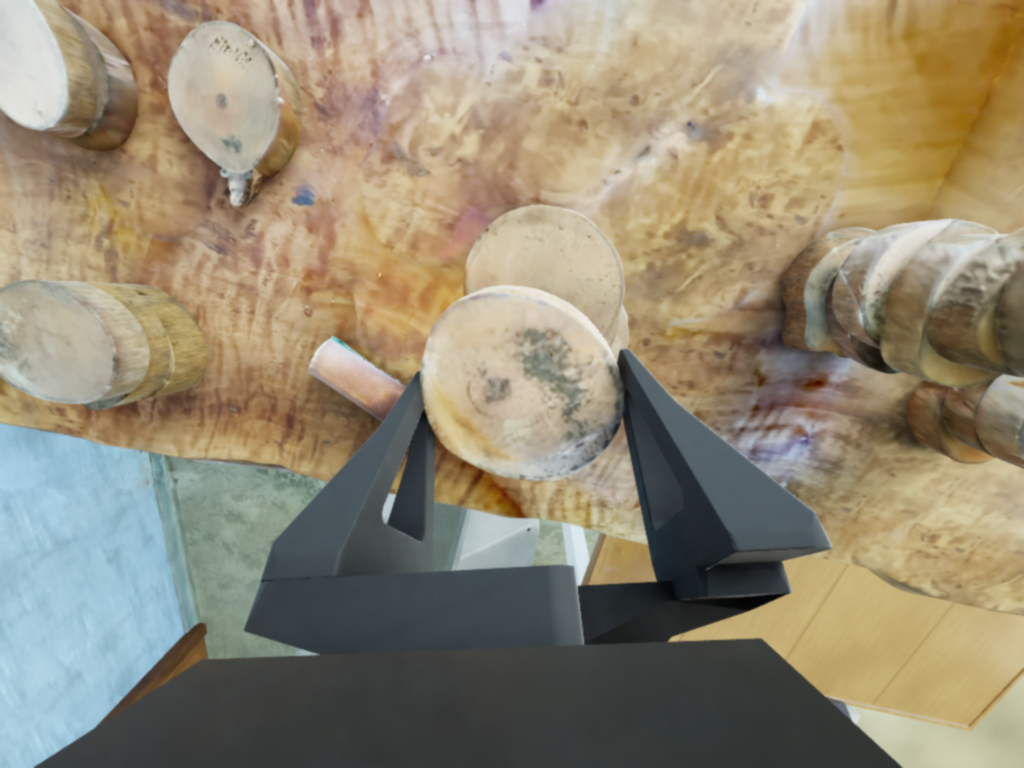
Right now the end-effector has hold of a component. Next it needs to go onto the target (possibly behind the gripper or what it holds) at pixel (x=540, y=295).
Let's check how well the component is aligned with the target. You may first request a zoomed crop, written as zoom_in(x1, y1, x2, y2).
zoom_in(310, 70, 730, 490)
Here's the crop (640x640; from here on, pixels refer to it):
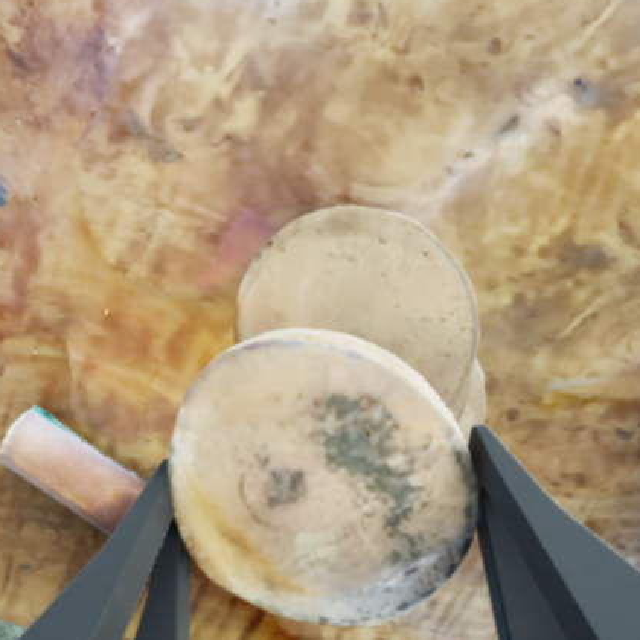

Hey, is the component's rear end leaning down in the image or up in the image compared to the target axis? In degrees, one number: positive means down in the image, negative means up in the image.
+3

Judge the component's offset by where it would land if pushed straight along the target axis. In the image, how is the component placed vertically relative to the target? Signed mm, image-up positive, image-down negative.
-31 mm

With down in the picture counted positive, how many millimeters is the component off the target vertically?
31 mm

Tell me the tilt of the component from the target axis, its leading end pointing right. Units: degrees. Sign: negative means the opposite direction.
-1

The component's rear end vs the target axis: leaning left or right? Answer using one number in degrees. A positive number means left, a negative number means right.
-1

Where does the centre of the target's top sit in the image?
[351, 343]

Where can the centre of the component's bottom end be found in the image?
[330, 463]

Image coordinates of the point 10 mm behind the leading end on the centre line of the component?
[330, 475]

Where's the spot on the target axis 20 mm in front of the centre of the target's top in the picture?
[354, 347]

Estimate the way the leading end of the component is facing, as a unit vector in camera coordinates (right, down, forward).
[0.03, -0.35, 0.94]

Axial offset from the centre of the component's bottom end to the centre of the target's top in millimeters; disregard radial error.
Can't tell exactly from nearly end-on: about 12 to 30 mm. A look from the side would settle it.

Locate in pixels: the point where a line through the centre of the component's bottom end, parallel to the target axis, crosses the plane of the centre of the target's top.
[330, 447]

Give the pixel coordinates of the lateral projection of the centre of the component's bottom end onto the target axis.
[354, 347]

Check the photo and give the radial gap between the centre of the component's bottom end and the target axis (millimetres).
32
